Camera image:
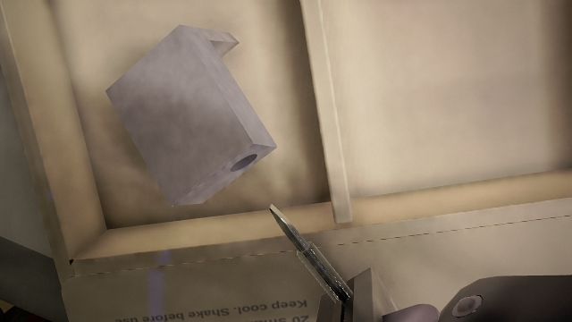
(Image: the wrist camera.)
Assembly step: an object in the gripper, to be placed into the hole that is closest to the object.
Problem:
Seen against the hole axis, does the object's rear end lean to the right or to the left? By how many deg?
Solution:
7 deg right
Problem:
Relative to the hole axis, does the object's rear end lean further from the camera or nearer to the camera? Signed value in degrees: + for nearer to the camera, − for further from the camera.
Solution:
-25
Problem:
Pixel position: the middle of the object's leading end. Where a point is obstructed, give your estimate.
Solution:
(270, 206)
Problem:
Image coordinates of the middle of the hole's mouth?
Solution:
(243, 162)
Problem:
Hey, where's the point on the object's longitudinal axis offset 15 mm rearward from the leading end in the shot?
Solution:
(309, 254)
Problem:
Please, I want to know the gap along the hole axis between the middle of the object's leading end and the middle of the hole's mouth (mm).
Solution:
12.0
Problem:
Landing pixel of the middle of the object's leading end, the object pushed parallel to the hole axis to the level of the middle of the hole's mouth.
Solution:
(243, 162)
